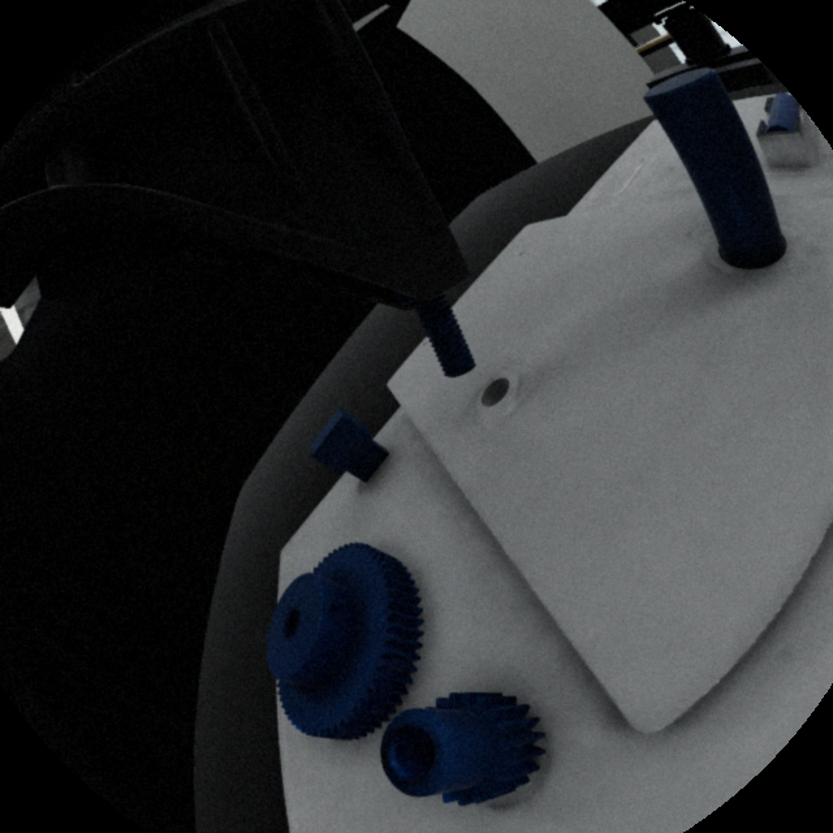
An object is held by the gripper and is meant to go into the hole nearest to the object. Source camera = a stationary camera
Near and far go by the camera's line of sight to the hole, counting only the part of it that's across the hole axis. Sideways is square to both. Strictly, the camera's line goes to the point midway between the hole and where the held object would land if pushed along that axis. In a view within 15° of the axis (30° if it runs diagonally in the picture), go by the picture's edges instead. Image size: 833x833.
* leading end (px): (460, 370)
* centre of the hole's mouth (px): (494, 391)
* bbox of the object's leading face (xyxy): [445, 362, 476, 378]
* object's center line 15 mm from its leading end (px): (435, 313)
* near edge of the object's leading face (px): (465, 374)
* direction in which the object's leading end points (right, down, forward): [0.42, 0.83, 0.37]
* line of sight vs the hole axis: 58 degrees
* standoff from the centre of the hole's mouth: 0.011 m
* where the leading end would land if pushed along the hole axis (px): (489, 397)
